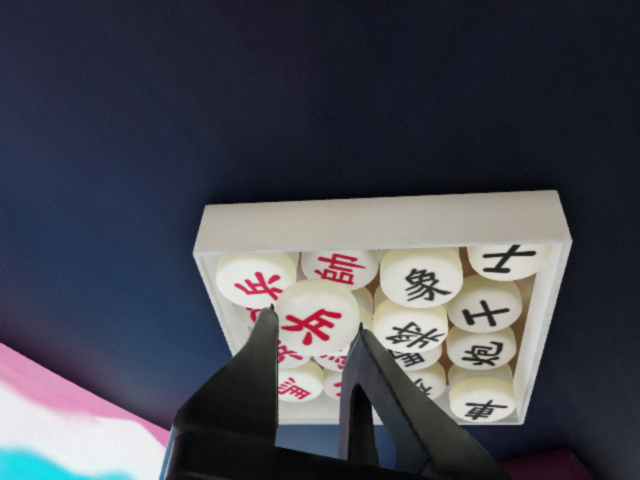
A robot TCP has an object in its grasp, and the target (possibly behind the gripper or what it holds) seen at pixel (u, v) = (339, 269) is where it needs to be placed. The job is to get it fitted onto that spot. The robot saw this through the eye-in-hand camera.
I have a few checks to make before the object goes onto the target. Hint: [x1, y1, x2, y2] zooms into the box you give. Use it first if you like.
[220, 170, 430, 380]
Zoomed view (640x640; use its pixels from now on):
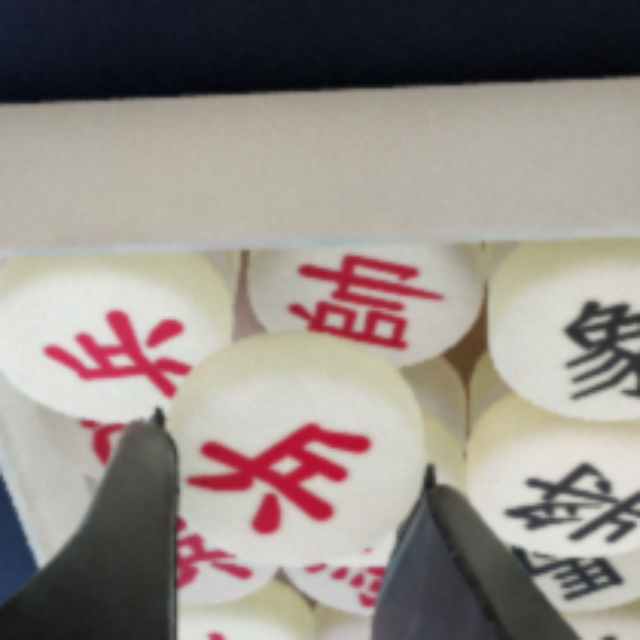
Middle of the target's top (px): (364, 303)
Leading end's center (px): (293, 420)
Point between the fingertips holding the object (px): (277, 496)
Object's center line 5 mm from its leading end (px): (294, 453)
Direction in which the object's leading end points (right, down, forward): [-0.01, -0.58, 0.81]
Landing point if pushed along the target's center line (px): (304, 286)
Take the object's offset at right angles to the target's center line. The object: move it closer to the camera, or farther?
Farther
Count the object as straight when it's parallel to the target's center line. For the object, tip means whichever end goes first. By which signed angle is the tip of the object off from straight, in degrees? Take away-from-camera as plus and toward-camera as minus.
+11°
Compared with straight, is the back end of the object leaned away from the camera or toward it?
Toward the camera
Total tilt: 12°
